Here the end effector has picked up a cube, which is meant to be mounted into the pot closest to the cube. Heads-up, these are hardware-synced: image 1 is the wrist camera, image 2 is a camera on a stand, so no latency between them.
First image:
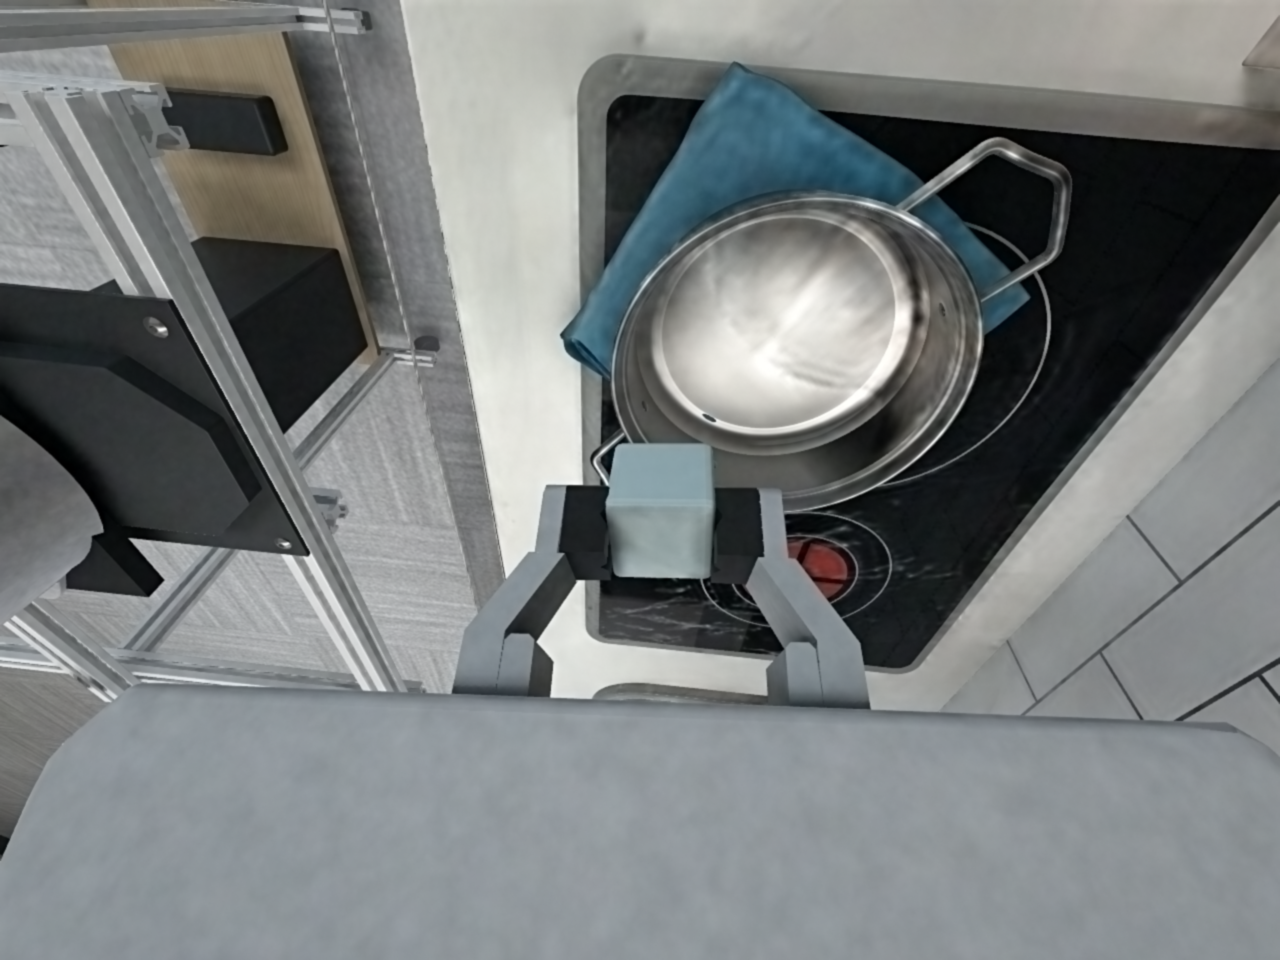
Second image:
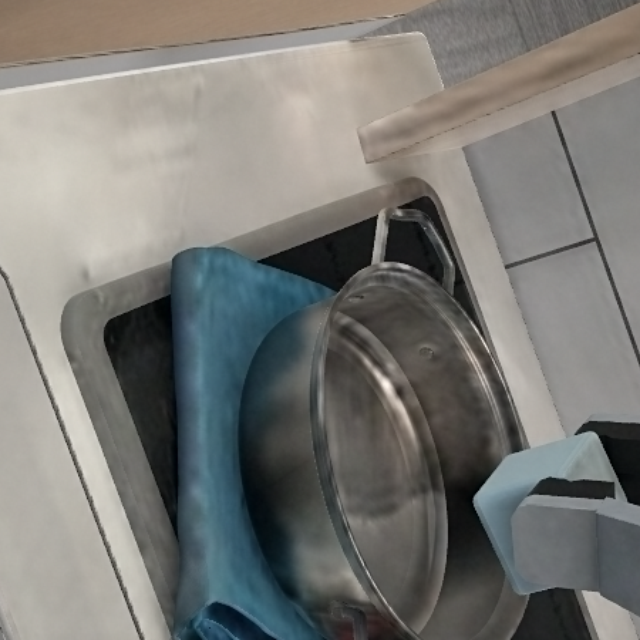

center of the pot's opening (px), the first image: [785, 389]
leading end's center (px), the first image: [664, 479]
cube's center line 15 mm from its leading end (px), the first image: [662, 519]
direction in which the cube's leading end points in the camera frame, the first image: [0.07, -0.64, 0.77]
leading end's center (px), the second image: [509, 525]
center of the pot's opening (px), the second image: [437, 457]
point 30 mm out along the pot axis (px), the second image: [544, 430]
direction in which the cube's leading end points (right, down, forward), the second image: [-0.79, 0.30, 0.53]
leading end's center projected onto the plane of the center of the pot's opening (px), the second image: [397, 549]
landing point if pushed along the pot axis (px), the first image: [669, 413]
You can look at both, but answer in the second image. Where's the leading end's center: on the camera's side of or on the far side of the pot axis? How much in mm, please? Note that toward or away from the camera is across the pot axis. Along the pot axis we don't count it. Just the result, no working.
28 mm to the camera's side
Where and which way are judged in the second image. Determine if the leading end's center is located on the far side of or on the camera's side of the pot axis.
camera's side
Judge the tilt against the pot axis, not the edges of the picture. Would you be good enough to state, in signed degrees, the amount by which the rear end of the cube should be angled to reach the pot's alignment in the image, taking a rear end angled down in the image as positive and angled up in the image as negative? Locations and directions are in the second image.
+2°
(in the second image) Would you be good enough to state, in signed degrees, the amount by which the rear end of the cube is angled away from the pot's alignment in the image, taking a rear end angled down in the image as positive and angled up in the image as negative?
-2°
